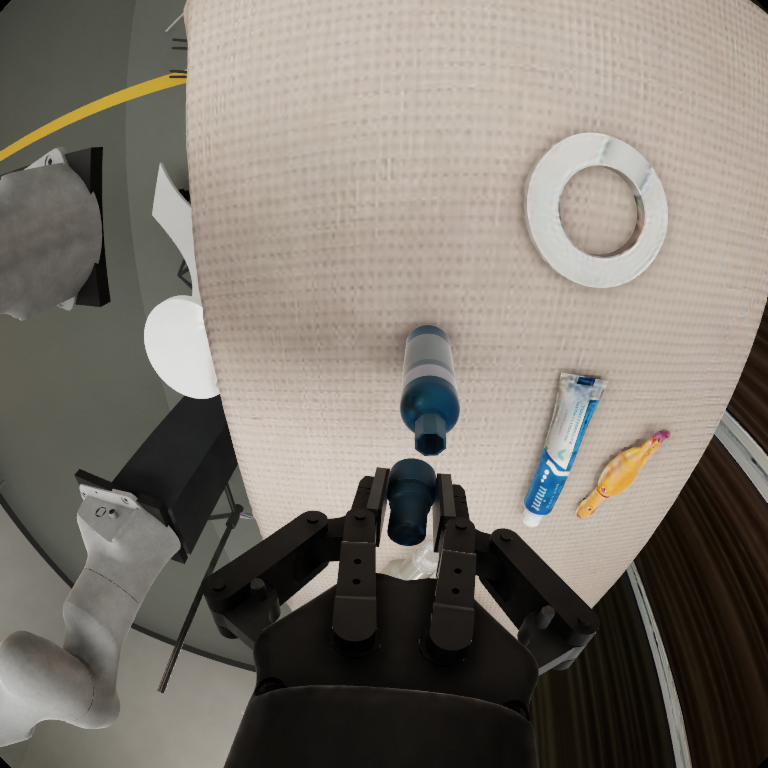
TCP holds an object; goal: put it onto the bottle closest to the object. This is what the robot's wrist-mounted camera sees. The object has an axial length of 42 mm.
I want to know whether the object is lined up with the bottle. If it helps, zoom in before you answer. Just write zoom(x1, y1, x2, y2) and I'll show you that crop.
zoom(340, 400, 510, 570)
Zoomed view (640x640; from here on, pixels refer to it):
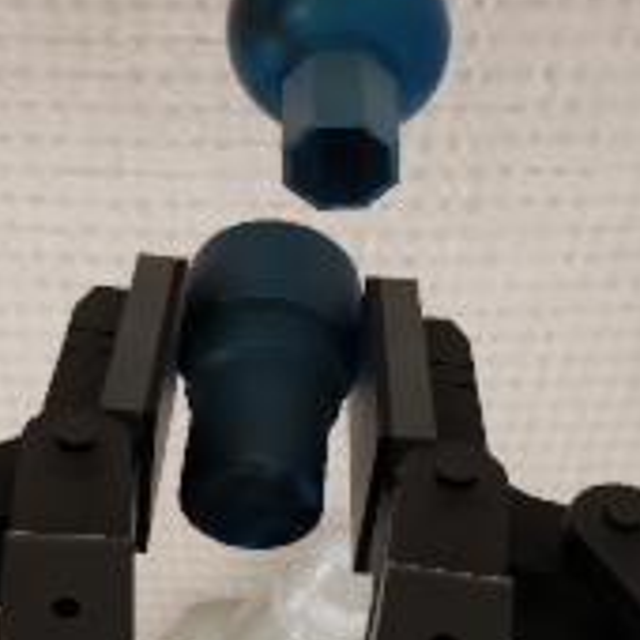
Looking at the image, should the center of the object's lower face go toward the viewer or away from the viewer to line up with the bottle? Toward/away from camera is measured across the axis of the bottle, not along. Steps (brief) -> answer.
Leading end at x=275, y=283, bottle at x=340, y=166
Gap along the axis ≈ 20.2 mm
Pushed straight on, it lands at x=278, y=189
Its miss has a component of 23.6 px away from the viewer
Scale that way ≈ 5.04 px/mm
Offset = 23.6 / 5.04 = 4.7 mm
Answer: toward
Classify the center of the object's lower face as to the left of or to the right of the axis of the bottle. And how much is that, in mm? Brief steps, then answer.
Leading end at x=275, y=283, bottle at x=340, y=166
Gap along the axis ≈ 20.2 mm
Pushed straight on, it lands at x=278, y=189
Its miss has a component of 61.9 px to the left
Scale that way ≈ 6.64 px/mm
Offset = 61.9 / 6.64 = 9.3 mm
Answer: 9.3 mm left
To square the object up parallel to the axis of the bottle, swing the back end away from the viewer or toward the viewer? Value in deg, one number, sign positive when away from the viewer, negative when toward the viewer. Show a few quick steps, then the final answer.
If it were straight, the object would be seen about 45° from end-on
It's seen about 42° from end-on
Its back end leans 45 - 42 = 3° toward the viewer, so its leading end points away from the viewer
Answer: 3
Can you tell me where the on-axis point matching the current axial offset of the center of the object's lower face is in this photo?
x=342, y=259
